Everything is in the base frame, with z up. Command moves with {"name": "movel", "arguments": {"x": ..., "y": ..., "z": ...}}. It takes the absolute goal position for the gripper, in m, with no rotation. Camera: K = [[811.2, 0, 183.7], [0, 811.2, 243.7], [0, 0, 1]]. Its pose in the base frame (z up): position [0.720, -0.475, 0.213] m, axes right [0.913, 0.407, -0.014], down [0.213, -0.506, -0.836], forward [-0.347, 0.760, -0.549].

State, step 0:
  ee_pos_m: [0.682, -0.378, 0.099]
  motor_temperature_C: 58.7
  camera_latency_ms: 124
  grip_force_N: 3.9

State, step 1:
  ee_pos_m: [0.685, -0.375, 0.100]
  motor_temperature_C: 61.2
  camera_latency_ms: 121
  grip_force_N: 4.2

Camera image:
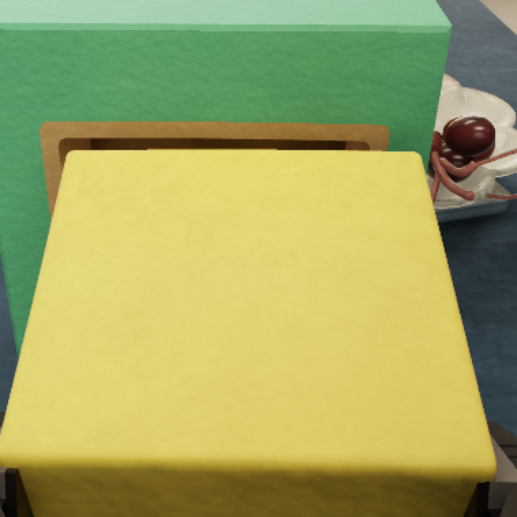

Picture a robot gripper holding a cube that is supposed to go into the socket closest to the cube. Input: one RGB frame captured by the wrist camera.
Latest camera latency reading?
121 ms

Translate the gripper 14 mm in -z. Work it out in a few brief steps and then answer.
Now at [0.685, -0.375, 0.100]
Move by [0.000, 0.000, -0.014]
x: 0.685 + 0.000 = 0.685
y: -0.375 + 0.000 = -0.375
z: 0.100 - 0.014 = 0.086
So: {"name": "movel", "arguments": {"x": 0.685, "y": -0.375, "z": 0.086}}

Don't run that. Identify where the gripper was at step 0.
[0.682, -0.378, 0.099]

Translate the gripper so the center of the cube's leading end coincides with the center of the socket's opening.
{"name": "movel", "arguments": {"x": 0.674, "y": -0.363, "z": 0.090}}
